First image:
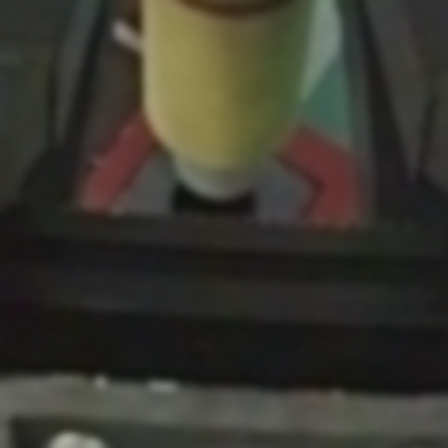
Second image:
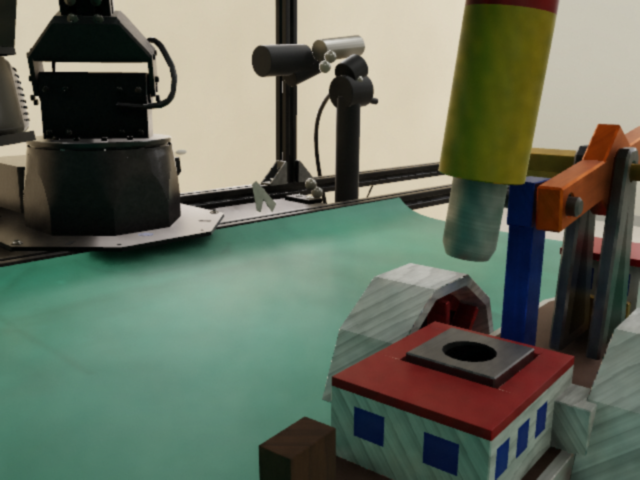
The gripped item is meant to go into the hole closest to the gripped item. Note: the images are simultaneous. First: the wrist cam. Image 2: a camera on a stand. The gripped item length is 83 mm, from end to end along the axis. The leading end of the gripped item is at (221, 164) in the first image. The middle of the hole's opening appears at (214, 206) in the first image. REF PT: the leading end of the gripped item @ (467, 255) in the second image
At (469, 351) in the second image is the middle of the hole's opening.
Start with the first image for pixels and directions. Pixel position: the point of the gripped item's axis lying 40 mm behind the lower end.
(228, 32)
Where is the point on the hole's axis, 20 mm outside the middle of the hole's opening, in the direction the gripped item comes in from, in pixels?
(218, 166)
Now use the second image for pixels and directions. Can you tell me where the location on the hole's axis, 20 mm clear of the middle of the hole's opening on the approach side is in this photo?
(473, 281)
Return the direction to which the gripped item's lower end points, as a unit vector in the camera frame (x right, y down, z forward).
[-0.12, 0.97, 0.22]
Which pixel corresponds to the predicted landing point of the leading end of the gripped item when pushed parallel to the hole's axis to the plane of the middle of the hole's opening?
(461, 351)
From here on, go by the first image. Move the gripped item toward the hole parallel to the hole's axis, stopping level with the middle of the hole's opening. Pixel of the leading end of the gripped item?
(215, 218)
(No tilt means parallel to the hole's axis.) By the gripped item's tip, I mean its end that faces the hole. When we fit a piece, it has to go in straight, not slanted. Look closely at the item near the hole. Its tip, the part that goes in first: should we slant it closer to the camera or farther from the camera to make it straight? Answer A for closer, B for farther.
B
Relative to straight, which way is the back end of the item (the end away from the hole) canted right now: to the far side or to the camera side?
Far side
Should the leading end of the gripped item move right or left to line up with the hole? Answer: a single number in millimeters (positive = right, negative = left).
-0.4
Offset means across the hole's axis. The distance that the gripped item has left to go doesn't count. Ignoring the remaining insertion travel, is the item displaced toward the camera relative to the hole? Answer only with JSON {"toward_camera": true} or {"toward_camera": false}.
{"toward_camera": true}
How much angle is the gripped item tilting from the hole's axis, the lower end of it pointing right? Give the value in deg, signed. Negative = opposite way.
1
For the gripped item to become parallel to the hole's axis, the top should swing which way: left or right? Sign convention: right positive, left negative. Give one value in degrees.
1
